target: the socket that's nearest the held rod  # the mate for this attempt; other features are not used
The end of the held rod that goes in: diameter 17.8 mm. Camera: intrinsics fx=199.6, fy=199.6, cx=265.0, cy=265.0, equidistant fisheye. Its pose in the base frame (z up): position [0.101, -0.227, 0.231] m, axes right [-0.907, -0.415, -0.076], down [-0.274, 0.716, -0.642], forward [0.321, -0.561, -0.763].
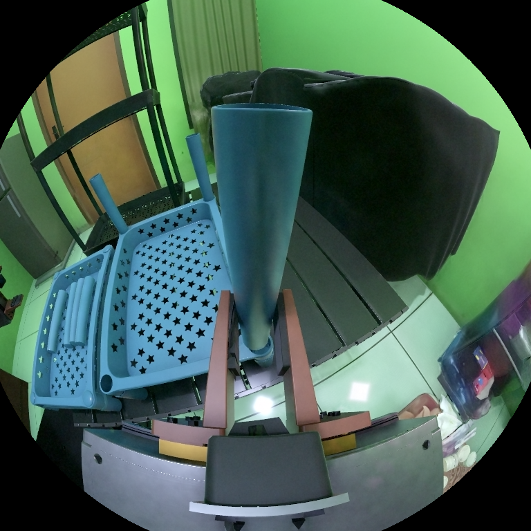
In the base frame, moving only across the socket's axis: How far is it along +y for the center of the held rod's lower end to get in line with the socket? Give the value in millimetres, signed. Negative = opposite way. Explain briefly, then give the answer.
Move right ≈ 1.5 mm, along [-0.72, -0.70, 0.00]
Move to the far side ≈ 5.6 mm, along [0.70, -0.72, 0.00]
y: 1.5 × -0.7 + 5.6 × -0.72 = -5.1 mm
Answer: -5.1
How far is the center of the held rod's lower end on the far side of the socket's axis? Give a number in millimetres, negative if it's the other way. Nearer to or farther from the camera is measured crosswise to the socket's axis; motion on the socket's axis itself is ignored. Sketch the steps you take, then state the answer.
Leading end at (255, 338), socket at (259, 343)
Gap along the axis ≈ 28.8 mm
Pushed straight in, it lands at (259, 349)
Its miss has a component of 6.3 px to the near side
Scale that way ≈ 1.12 px/mm
Offset = 6.3 / 1.12 = 5.6 mm
Answer: -5.6
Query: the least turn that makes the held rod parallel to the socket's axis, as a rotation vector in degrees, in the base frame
[-4, 6, 0]
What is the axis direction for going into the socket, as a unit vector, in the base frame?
[0.00, 0.00, -1.00]
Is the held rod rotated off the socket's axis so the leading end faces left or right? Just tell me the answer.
left
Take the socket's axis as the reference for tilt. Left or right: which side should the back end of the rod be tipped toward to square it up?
Left
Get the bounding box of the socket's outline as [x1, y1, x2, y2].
[247, 332, 270, 354]
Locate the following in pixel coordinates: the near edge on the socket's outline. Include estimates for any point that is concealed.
(262, 353)
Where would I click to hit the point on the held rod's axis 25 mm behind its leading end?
(255, 324)
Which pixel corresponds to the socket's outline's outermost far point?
(255, 333)
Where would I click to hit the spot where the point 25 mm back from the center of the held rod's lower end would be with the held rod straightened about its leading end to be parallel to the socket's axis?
(250, 325)
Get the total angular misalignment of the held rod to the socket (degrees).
7
